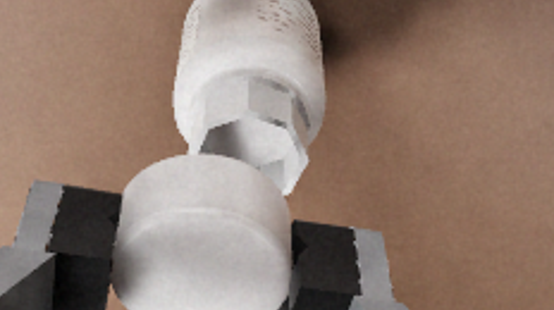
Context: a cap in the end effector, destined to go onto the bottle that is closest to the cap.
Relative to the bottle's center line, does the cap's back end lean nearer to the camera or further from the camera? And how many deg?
Further, 2°
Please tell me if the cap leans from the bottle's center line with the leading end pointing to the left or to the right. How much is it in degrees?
Left, 1°
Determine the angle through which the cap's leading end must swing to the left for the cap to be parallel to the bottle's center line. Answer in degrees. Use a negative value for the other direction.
-1
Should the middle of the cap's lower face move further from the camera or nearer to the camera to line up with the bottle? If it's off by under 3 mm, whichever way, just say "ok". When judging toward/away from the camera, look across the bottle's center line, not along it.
Further
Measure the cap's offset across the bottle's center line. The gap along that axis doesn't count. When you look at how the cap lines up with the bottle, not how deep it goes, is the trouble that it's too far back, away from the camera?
No
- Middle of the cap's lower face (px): (203,219)
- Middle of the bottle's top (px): (247,160)
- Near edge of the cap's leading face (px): (205,152)
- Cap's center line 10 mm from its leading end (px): (200,261)
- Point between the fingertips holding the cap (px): (202,228)
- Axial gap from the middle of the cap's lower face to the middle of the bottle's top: 26 mm
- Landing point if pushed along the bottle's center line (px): (211,129)
